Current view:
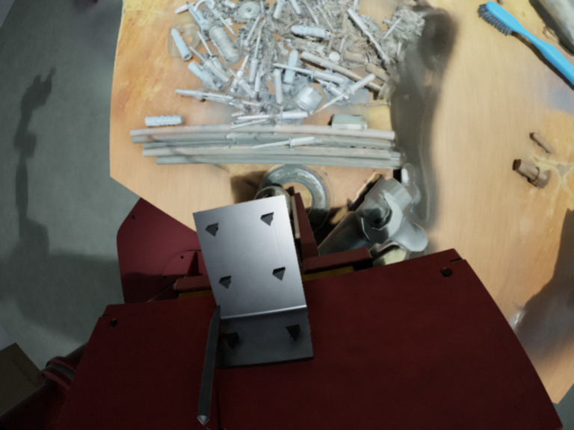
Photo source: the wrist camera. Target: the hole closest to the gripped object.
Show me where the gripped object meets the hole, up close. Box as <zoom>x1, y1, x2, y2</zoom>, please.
<zoom>240, 150, 360, 270</zoom>
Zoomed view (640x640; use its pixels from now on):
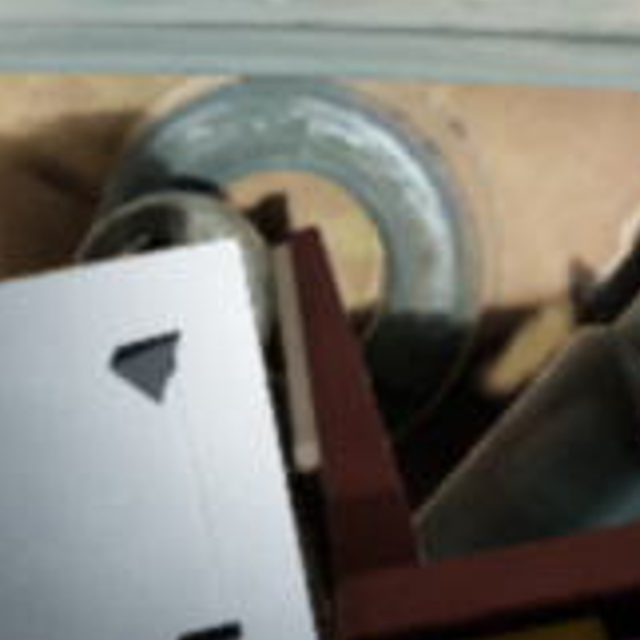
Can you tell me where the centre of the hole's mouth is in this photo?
[279, 276]
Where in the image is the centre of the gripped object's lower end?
[178, 292]
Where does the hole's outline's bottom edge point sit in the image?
[278, 406]
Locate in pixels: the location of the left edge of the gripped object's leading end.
[80, 291]
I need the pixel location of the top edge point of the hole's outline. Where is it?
[279, 145]
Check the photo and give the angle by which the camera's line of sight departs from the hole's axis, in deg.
7.7
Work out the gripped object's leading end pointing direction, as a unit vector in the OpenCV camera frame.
[0.14, -0.14, 0.98]
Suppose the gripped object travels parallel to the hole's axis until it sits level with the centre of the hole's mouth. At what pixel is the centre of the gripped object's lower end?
[210, 279]
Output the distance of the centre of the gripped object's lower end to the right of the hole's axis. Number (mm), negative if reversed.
-9
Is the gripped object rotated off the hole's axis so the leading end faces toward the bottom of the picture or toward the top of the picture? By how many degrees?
Can't tell exactly from this view: somewhere between 33.0° up and 6.0° down. I'd look again from closer, or from another side.
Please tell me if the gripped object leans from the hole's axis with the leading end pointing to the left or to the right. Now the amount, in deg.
Hard to tell from this view: somewhere between 13.0° left and 26.0° right. I'd look again from closer, or from another side.
